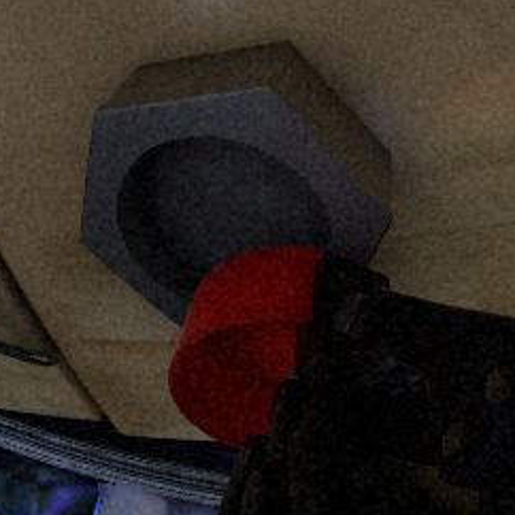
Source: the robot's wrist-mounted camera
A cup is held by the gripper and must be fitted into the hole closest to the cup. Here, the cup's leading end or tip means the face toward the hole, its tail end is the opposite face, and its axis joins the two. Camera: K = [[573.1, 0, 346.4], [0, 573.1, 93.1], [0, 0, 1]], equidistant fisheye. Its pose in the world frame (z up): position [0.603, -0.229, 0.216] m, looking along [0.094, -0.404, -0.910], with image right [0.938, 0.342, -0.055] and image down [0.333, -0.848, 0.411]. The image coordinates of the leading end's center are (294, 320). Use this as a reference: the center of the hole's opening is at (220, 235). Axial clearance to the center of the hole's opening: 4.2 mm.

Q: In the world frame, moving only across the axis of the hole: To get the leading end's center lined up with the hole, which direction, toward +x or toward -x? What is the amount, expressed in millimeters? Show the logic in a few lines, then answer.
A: Move to the right ≈ -30.9 mm, along [1.00, 0.07, 0.00]
Move away from the viewer ≈ -25.6 mm, along [0.07, -1.00, 0.00]
x: -30.9 × 1.0 + -25.6 × 0.07 = -32.7 mm
Answer: 32.7 mm -x
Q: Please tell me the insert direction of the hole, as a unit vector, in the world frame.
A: [0.00, 0.00, -1.00]
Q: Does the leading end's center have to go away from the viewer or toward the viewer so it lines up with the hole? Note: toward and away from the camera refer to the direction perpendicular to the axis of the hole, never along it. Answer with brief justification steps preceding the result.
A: Leading end at (294, 320), hole at (220, 235)
Gap along the axis ≈ 4.2 mm
Pushed straight in, it lands at (295, 311)
Its miss has a component of 53.9 px away from the viewer
Scale that way ≈ 2.11 px/mm
Offset = 53.9 / 2.11 = 25.5 mm
Answer: toward
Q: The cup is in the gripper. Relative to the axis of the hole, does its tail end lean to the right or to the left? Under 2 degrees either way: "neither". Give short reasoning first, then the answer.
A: Leading end at (294, 320)
20 mm back along its center line: (291, 363)
If it were straight, that would be at (286, 364)
The difference has a component of 4.4 px to the right
At about 3.14 px/mm, that's 4.4 / 3.14 = 1.4 mm
Its tail end leans asin(1.4 / 20) = 4° that way, so its leading end points to the left
Answer: right
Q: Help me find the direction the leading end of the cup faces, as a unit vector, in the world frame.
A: [-0.07, -0.05, -1.00]
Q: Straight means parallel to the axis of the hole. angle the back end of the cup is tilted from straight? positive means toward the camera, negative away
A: +2°
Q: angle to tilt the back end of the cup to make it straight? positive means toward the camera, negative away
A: -2°
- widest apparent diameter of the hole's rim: 224 px
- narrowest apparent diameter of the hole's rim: 167 px
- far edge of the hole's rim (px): (206, 308)
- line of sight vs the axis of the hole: 42 degrees
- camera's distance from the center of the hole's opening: 18.7 cm
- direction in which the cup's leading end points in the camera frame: [-0.02, -0.39, 0.92]
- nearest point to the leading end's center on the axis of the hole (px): (217, 243)
